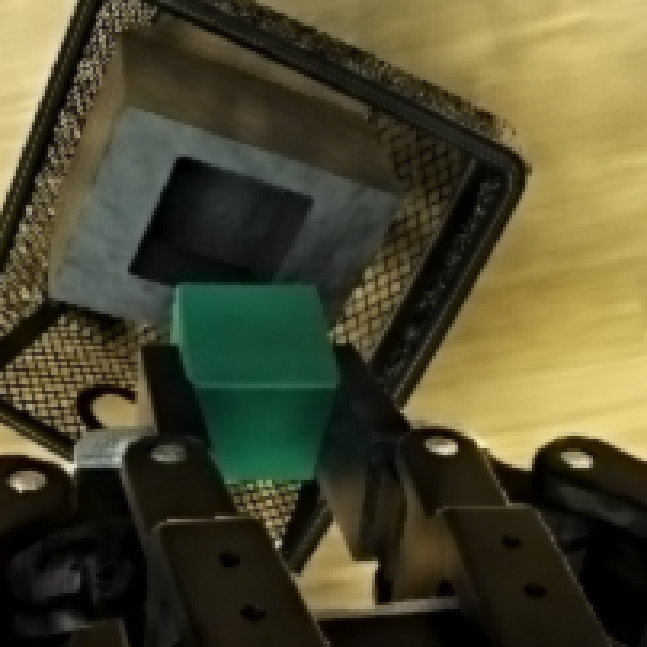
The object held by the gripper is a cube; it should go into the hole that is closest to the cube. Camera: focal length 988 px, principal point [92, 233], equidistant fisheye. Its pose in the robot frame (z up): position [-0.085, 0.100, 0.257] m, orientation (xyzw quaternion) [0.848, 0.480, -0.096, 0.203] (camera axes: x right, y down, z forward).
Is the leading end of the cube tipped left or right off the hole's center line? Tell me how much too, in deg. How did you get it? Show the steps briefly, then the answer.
Leading end at [238, 333]
20 mm back along its center line: [252, 413]
If it were straight, that would be at [250, 405]
The difference has a component of 0.4 px right
At about 5.89 px/mm, that's 0.4 / 5.89 = 0.1 mm
Its back end leans asin(0.1 / 20) = 0° that way
Answer: 0°

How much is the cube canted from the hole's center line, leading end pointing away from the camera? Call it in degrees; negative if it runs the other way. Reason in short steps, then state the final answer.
If it were straight, the cube would be seen about 39° from end-on
It's seen about 44° from end-on
Its back end leans 44 - 39 = 5° away from the camera, so its leading end points towards the camera
Answer: -5

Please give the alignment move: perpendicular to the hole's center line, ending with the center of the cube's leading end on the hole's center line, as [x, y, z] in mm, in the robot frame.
[-12.2, 6.1, 4.9]

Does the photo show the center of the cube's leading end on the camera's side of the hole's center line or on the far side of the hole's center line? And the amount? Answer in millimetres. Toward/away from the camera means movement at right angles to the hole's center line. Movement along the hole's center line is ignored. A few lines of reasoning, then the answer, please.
Leading end at [238, 333], hole at [220, 237]
Gap along the axis ≈ 11.0 mm
Pushed straight in, it lands at [232, 298]
Its miss has a component of 62.6 px away from the camera
Scale that way ≈ 4.33 px/mm
Offset = 62.6 / 4.33 = 14.5 mm
Answer: far side, 14.5 mm

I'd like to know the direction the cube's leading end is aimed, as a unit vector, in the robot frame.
[-0.50, -0.08, -0.86]

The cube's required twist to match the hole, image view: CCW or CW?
CW

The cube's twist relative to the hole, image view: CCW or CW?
CCW

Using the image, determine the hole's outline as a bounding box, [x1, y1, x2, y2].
[126, 154, 316, 311]

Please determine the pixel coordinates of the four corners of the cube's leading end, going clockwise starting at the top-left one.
[176, 280], [317, 282], [293, 380], [164, 380]

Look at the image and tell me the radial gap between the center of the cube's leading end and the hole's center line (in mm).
14.5 mm
